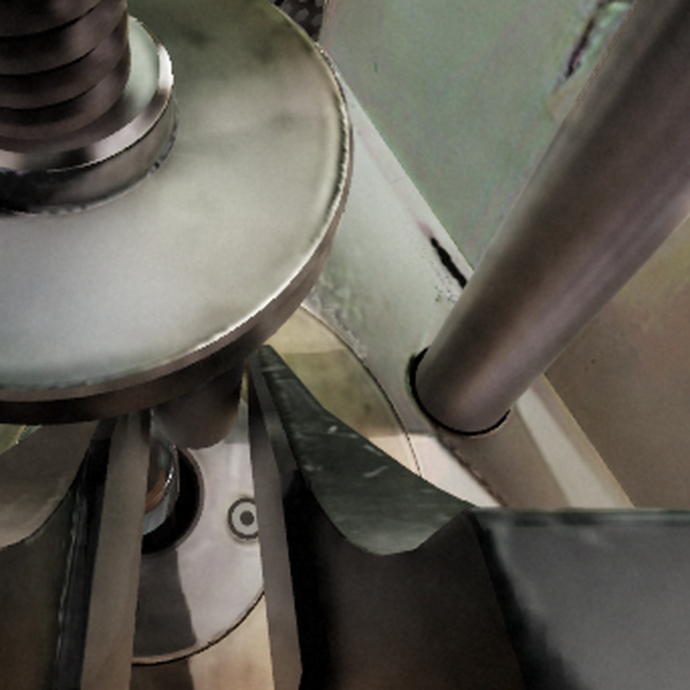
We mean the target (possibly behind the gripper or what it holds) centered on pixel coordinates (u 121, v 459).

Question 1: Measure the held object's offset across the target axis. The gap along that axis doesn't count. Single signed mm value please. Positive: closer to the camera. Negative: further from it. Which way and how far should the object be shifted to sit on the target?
5.3
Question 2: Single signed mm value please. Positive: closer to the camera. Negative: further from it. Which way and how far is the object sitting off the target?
-5.3
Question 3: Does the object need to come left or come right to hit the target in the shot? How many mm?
Left, 16.9 mm
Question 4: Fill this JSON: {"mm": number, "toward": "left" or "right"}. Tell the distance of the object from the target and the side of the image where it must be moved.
{"mm": 16.9, "toward": "left"}
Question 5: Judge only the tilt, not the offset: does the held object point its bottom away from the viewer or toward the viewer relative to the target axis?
away
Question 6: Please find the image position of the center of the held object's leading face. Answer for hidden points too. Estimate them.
[195, 406]
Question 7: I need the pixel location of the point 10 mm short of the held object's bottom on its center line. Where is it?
[194, 392]
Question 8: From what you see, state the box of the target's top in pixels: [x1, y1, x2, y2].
[65, 406, 177, 518]
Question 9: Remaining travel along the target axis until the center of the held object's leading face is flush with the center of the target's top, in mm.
11.0 mm
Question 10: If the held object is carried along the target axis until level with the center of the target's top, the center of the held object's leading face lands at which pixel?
[195, 425]
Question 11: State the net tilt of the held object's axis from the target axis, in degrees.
5
